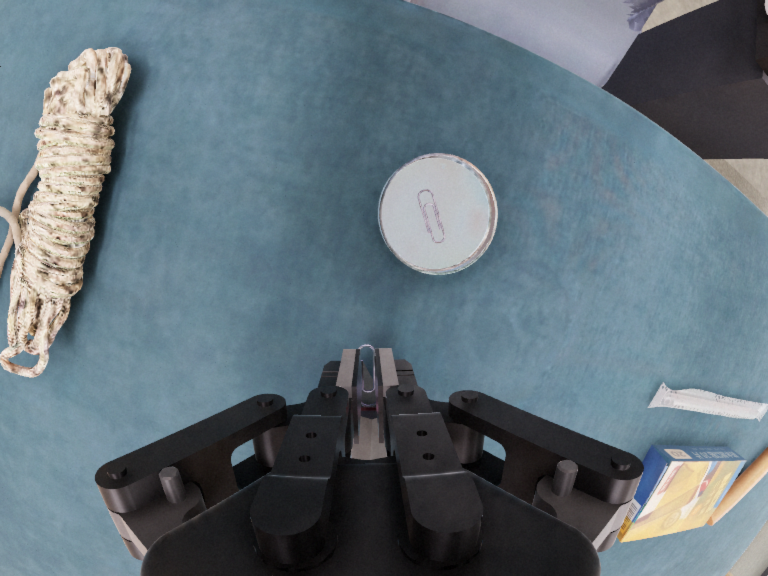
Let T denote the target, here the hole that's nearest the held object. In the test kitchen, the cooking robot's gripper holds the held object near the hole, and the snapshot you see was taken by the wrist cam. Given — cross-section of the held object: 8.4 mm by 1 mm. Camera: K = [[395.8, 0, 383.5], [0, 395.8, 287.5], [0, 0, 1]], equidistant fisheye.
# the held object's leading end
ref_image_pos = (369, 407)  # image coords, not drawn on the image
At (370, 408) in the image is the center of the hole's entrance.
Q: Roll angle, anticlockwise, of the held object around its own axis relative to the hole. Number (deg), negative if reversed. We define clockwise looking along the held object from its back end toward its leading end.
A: -1
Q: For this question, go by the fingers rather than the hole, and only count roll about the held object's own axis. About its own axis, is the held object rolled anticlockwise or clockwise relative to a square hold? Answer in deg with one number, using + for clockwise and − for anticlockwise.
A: -3
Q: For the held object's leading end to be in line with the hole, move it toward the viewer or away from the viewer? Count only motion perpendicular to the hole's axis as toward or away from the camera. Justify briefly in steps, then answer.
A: Leading end at (369, 407), hole at (370, 408)
Gap along the axis ≈ 0.1 mm
Pushed straight in, it lands at (369, 407)
Its miss has a component of 1.7 px away from the viewer
Scale that way ≈ 1.16 px/mm
Offset = 1.7 / 1.16 = 1.5 mm
=> Toward
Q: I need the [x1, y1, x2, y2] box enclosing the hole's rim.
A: [358, 407, 382, 410]
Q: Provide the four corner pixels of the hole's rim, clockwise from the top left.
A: (358, 407), (381, 407), (382, 410), (359, 410)
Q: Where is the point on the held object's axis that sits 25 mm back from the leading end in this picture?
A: (367, 352)
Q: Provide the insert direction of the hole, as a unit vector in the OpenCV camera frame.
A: [-0.06, 0.97, 0.22]
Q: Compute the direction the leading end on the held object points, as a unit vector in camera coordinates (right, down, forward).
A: [0.02, 0.98, 0.20]
